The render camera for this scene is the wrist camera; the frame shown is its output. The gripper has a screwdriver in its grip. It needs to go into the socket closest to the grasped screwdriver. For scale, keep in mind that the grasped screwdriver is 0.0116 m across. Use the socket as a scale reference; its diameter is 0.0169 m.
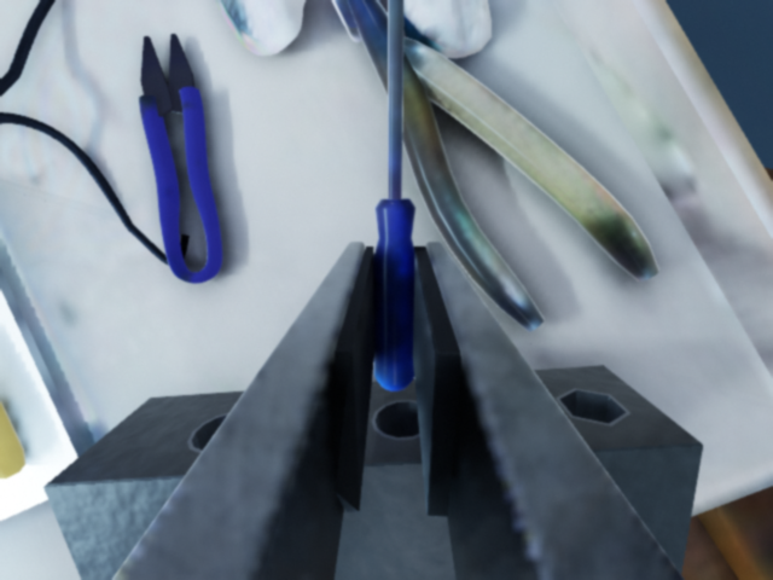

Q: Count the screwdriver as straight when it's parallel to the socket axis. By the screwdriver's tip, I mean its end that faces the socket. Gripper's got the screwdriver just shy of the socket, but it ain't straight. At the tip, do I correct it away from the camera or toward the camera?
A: Toward
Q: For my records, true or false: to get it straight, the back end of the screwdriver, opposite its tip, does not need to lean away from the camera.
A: False
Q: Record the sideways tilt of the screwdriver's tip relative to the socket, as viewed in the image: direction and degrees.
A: Left, 5°
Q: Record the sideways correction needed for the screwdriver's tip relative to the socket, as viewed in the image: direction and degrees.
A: Right, 5°
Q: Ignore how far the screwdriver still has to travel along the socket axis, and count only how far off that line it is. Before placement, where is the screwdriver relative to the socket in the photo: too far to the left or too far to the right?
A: It's too far to the left.
